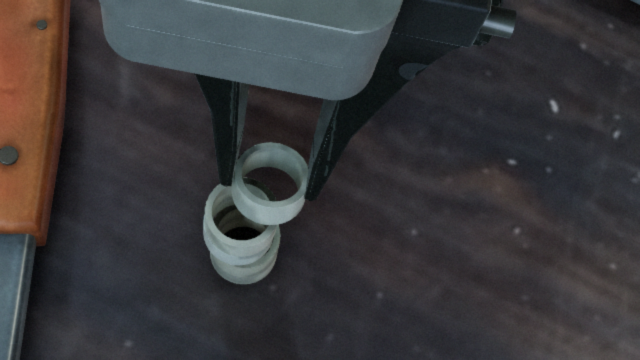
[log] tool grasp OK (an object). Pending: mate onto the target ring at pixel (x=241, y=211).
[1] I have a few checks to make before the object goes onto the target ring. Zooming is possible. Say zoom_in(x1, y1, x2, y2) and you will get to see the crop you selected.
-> zoom_in(180, 80, 370, 270)
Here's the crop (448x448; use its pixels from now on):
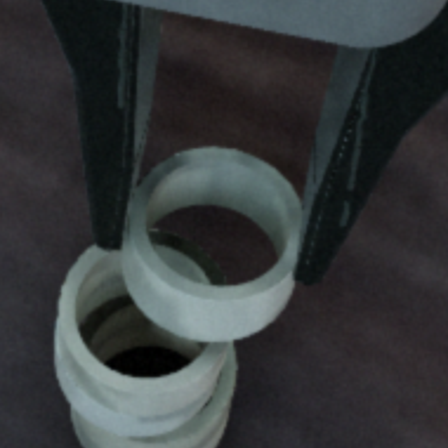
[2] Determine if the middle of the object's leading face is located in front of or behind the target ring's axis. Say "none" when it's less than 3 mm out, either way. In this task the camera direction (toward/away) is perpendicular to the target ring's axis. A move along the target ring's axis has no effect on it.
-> Behind
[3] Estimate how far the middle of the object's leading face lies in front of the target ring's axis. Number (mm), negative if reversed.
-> -6
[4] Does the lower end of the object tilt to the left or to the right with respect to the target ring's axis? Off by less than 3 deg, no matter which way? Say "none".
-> none
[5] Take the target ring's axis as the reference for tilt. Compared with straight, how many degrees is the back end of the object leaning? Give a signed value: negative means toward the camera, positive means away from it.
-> +10°
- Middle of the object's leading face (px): [208, 265]
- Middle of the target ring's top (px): [146, 310]
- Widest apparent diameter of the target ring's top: 176 px
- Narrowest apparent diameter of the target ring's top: 164 px
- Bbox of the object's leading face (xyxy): [121, 190, 295, 343]
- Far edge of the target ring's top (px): [158, 228]
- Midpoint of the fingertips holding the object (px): [208, 275]
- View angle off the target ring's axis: 19 deg
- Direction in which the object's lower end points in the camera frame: [-0.14, 0.50, 0.86]
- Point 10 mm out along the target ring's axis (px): [149, 282]
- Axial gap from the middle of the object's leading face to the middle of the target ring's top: 3 mm
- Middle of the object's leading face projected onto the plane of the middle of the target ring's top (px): [207, 272]
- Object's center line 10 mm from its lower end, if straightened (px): [213, 236]
